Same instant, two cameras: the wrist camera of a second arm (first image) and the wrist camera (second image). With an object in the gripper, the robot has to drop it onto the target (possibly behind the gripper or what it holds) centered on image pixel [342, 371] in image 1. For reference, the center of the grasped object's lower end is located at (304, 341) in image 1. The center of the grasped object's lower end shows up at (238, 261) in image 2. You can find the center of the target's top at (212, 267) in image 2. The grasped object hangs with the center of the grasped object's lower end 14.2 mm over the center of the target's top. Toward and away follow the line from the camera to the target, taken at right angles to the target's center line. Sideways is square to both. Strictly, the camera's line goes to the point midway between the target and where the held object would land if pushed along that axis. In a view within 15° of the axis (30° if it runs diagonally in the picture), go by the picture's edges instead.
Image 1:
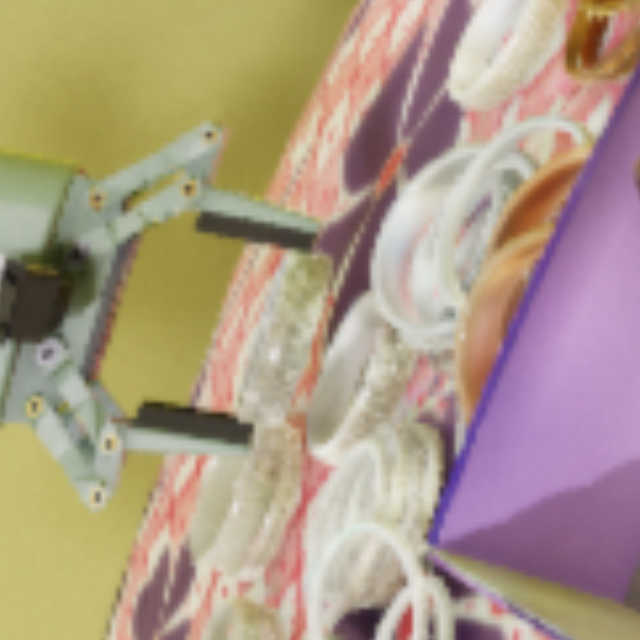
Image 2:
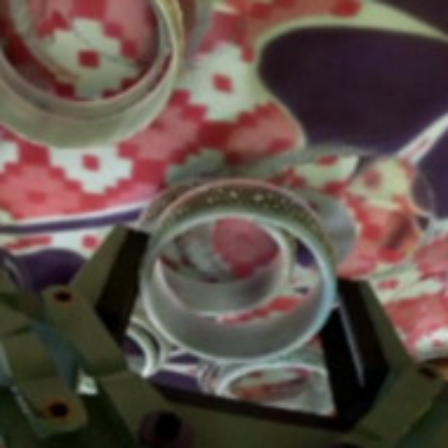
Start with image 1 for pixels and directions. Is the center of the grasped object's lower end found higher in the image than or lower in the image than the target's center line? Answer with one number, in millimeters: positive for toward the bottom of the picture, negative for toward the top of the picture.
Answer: -7.1

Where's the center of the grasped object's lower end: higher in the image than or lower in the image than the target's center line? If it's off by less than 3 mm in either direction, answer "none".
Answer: Higher

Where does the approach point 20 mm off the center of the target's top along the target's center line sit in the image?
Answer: (298, 360)

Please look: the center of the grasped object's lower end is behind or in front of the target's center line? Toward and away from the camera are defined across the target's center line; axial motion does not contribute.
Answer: Behind

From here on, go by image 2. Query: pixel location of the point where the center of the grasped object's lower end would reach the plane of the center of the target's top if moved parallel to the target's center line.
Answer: (239, 233)

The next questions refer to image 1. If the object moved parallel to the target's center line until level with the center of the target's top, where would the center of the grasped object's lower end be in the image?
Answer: (335, 349)

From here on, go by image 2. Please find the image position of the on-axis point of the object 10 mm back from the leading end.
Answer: (237, 278)

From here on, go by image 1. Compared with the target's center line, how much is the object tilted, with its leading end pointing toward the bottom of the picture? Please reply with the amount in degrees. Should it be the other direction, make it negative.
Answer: -3

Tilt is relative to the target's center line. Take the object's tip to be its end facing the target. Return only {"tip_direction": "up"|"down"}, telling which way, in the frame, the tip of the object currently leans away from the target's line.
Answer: {"tip_direction": "up"}

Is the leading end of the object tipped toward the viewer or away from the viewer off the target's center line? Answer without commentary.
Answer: Toward

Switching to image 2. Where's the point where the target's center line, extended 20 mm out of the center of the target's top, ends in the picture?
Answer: (210, 307)

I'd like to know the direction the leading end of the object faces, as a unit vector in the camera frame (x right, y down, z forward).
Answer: [0.05, -0.51, 0.86]
